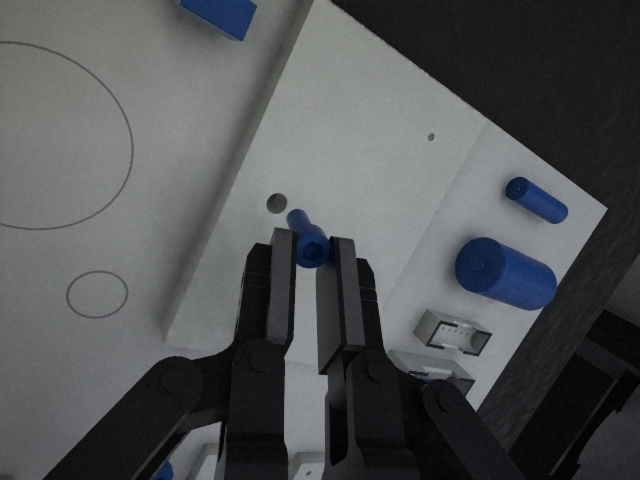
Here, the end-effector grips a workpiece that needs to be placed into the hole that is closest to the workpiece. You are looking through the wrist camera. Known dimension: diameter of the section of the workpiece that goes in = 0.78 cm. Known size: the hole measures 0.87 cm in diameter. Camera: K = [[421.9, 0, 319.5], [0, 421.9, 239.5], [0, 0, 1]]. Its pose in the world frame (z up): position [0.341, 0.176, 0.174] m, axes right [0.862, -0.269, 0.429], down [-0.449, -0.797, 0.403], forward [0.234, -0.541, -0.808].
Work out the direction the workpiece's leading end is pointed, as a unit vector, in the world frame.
[0.20, -0.07, -0.98]
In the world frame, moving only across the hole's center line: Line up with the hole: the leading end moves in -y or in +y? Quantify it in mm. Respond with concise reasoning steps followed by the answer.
Move right ≈ 0.7 mm, along [0.95, -0.30, 0.00]
Move down in the image ≈ 2.6 mm, along [-0.30, -0.95, 0.00]
y: 0.7 × -0.3 + 2.6 × -0.95 = -2.7 mm
So: -y, 2.7 mm
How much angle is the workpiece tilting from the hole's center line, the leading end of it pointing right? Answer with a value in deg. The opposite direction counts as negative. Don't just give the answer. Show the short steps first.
Leading end at x=296, y=218
20 mm back along its center line: x=307, y=242
If it were straight, that would be at x=320, y=240
The difference has a component of 12.1 px left
At about 2.87 px/mm, that's 12.1 / 2.87 = 4.2 mm
Its back end leans asin(4.2 / 20) = 12° that way, so its leading end points right
So: 12
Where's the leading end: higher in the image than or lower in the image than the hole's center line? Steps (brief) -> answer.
Leading end at x=296, y=218, hole at x=277, y=203
Gap along the axis ≈ 22.7 mm
Pushed straight in, it lands at x=275, y=198
Its miss has a component of 5.9 px up in the image
Scale that way ≈ 2.29 px/mm
Offset = 5.9 / 2.29 = 2.6 mm
So: Higher
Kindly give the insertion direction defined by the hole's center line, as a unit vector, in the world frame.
[0.00, 0.00, -1.00]
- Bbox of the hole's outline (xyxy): [266, 193, 287, 213]
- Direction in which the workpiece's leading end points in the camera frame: [-0.23, -0.43, 0.87]
